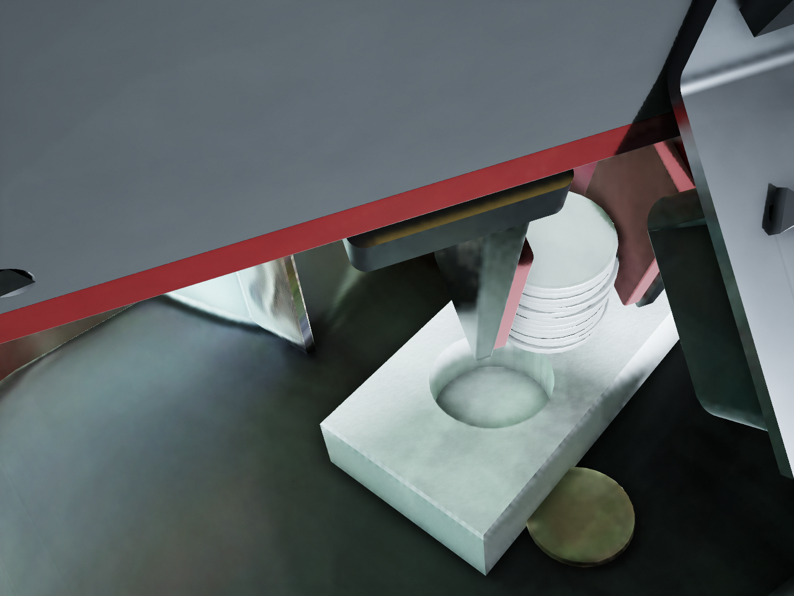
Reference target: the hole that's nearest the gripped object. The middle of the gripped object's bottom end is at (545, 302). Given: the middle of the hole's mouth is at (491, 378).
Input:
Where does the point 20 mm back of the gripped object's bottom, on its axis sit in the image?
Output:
(551, 241)
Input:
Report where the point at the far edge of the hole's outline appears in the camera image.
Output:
(492, 331)
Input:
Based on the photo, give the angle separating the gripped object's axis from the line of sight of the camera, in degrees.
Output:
35.8°
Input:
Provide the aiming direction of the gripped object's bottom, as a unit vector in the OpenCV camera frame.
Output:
[0.08, 0.59, 0.81]
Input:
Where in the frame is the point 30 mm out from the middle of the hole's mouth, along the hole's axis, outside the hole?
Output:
(487, 284)
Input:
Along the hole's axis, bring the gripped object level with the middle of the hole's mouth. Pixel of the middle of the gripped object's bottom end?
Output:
(543, 364)
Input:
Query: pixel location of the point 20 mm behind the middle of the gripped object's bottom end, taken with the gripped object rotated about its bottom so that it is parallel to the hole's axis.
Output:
(547, 230)
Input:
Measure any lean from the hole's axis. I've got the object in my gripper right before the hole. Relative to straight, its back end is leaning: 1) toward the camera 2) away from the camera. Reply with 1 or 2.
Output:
1
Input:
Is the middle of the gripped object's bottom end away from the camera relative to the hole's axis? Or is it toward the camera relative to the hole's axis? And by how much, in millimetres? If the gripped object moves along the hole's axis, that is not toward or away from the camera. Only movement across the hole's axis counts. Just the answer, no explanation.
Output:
away, 4.0 mm
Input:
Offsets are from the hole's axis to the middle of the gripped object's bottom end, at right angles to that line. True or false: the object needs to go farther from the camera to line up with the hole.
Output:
False
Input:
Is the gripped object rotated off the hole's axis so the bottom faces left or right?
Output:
left
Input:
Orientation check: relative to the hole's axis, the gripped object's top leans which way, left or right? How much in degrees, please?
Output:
right, 2.3°
